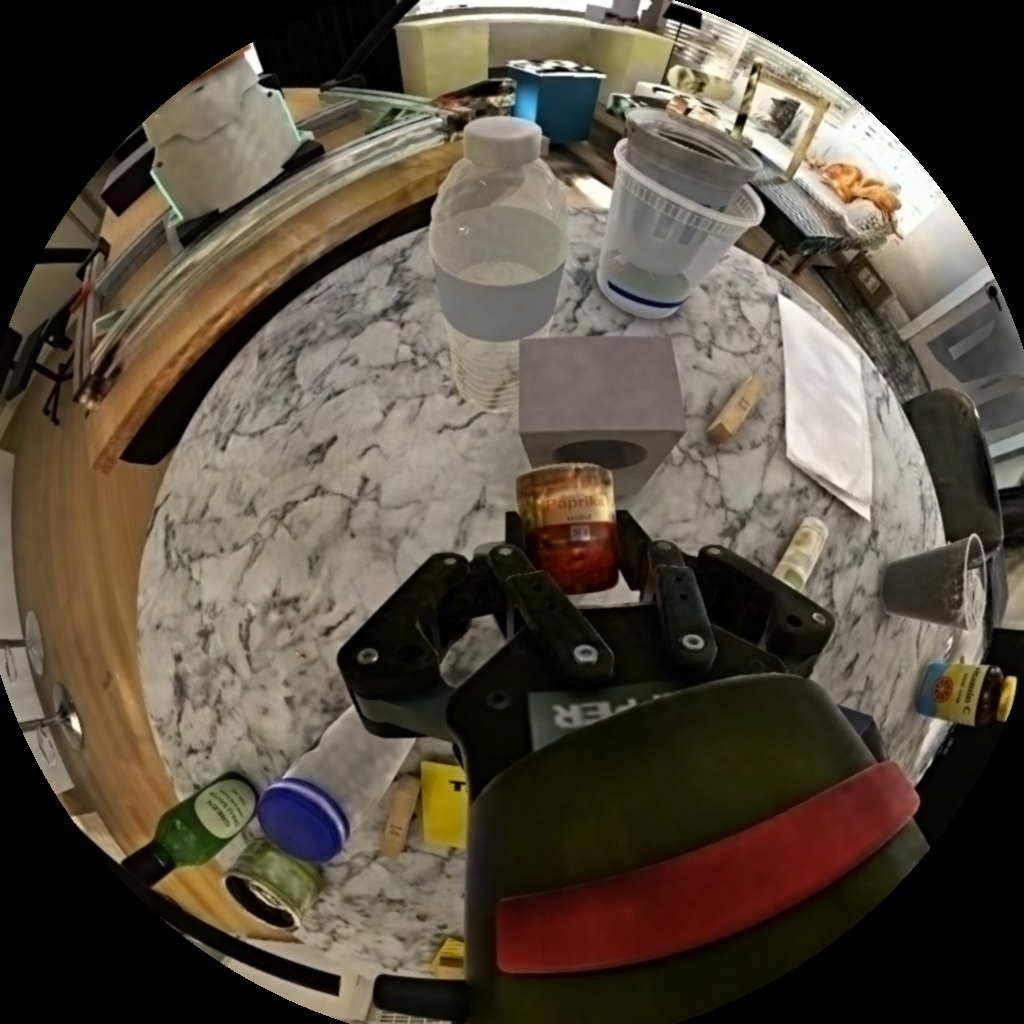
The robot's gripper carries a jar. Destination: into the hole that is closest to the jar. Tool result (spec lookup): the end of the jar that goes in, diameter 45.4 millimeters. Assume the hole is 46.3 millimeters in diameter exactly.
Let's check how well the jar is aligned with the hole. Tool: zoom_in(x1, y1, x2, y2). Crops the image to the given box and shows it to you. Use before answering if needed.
zoom_in(370, 350, 710, 690)
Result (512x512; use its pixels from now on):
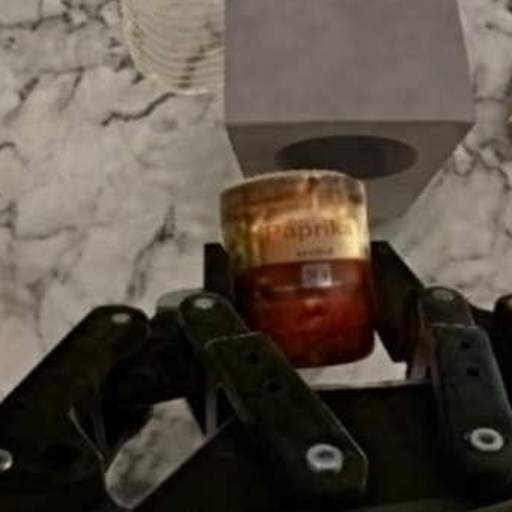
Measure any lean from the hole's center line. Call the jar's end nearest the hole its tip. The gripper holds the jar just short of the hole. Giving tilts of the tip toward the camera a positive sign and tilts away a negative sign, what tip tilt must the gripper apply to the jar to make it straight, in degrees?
-2.6°
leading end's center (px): (289, 183)
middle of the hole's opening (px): (345, 161)
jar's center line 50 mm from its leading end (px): (303, 347)
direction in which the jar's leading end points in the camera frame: [-0.07, -0.99, 0.13]
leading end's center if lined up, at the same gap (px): (346, 183)
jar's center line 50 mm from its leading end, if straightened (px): (290, 348)
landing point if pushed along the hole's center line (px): (289, 161)
